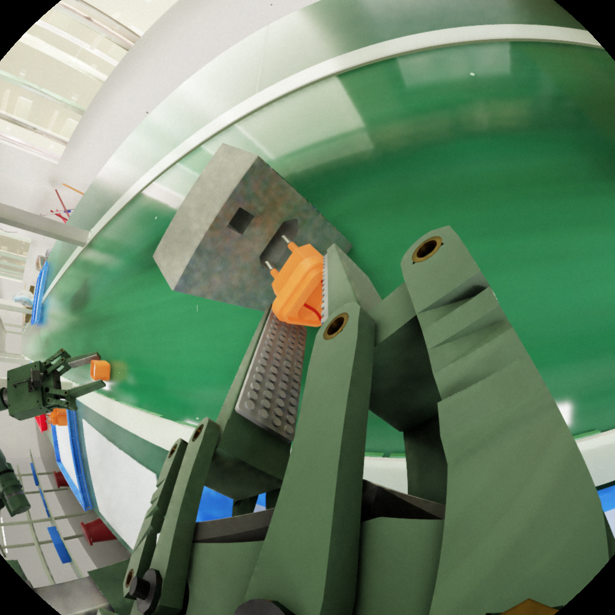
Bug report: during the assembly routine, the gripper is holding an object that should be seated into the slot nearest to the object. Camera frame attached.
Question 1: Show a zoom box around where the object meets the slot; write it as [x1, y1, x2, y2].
[220, 170, 390, 340]
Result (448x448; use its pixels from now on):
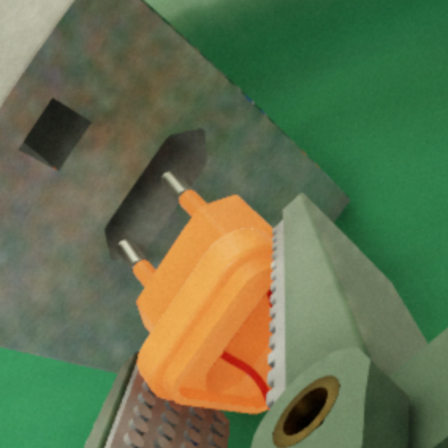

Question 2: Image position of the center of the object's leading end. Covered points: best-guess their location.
(144, 211)

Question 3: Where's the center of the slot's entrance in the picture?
(157, 194)

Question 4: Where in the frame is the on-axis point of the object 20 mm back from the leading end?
(190, 263)

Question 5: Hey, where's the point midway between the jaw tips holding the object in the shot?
(251, 333)

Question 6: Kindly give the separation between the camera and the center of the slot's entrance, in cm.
15.6 cm

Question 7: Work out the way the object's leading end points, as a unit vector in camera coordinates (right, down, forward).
[-0.52, -0.64, 0.56]

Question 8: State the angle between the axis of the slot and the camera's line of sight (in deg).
49

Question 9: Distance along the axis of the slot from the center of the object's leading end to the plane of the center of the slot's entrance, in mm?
2 mm

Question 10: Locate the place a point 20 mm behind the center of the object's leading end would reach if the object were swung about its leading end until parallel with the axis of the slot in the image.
(204, 259)

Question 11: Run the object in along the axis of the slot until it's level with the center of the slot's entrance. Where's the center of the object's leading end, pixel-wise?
(138, 206)

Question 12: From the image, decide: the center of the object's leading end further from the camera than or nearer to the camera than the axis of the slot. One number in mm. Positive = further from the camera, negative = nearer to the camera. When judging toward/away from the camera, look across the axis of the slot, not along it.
-3

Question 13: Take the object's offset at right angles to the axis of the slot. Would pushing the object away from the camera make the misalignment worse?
No

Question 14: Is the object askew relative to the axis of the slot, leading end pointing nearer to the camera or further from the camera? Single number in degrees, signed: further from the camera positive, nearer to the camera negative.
7

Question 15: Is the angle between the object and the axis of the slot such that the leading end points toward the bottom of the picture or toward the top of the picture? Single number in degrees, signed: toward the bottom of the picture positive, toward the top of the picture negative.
-7

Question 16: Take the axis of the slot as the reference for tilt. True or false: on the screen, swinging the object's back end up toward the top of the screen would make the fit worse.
False
